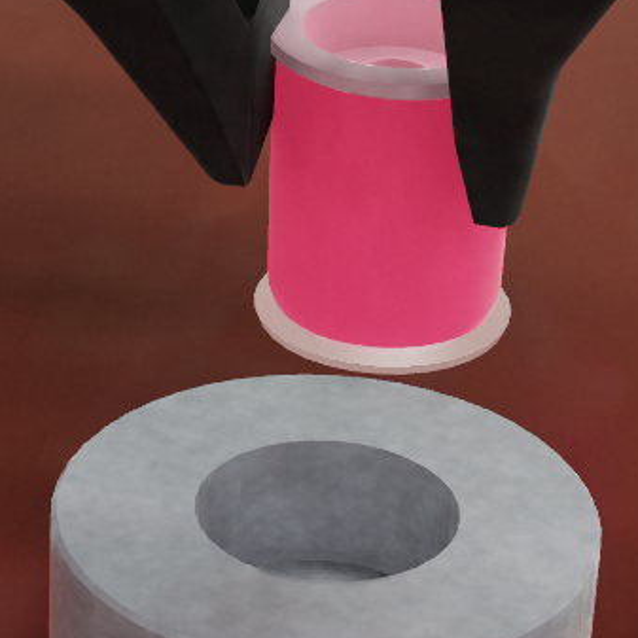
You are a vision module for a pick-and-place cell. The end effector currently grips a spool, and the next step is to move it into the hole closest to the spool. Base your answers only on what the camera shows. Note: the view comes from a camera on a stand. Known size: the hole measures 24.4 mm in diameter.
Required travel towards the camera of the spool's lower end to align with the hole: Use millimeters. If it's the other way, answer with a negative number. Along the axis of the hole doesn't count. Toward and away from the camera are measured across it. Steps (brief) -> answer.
Bottom at (382, 312), hole at (327, 508)
Gap along the axis ≈ 21.5 mm
Pushed straight in, it lands at (368, 517)
Its miss has a component of 6.3 px towards the camera
Scale that way ≈ 5.79 px/mm
Offset = 6.3 / 5.79 = 1.1 mm
Answer: -1.1
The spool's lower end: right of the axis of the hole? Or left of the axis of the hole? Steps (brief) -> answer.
Bottom at (382, 312), hole at (327, 508)
Gap along the axis ≈ 21.5 mm
Pushed straight in, it lands at (368, 517)
Its miss has a component of 41.0 px right
Scale that way ≈ 10.9 px/mm
Offset = 41.0 / 10.9 = 3.8 mm
Answer: right
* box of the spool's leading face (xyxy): [254, 252, 509, 375]
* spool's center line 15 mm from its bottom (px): (391, 160)
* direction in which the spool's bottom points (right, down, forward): [-0.07, 0.88, 0.47]
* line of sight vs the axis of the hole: 58°
